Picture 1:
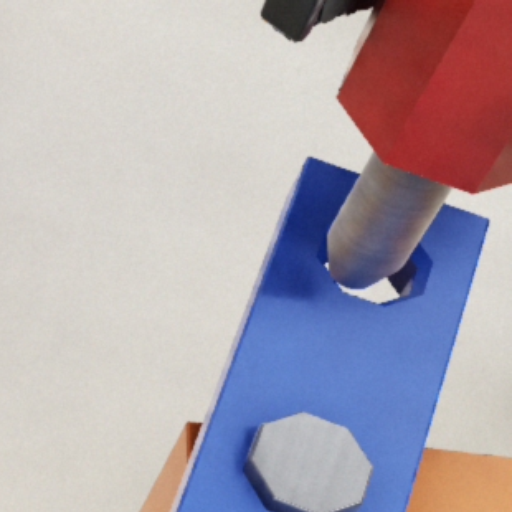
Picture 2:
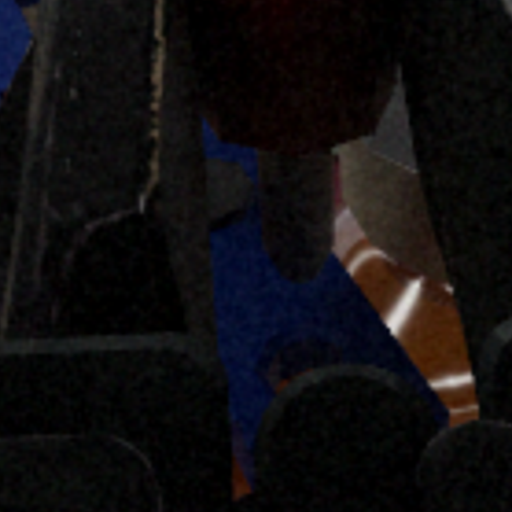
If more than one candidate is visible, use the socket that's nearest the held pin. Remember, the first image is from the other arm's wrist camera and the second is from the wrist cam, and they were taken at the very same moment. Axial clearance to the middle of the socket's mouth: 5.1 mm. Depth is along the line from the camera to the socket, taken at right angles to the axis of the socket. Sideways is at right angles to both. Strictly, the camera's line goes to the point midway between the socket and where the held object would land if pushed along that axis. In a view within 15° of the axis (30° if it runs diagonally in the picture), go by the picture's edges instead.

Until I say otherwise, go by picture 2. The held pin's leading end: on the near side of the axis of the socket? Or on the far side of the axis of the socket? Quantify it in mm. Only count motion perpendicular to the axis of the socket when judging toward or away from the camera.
7.5 mm to the far side
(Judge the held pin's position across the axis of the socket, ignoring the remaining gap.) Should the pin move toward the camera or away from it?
toward
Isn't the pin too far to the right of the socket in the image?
No
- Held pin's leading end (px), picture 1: (350, 272)
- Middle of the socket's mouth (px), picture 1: (374, 259)
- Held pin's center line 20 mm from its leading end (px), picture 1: (442, 120)
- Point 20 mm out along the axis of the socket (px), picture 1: (463, 114)
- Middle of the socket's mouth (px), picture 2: (312, 367)
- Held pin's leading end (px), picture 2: (299, 269)
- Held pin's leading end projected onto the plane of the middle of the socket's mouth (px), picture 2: (301, 306)
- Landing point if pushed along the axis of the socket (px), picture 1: (330, 306)
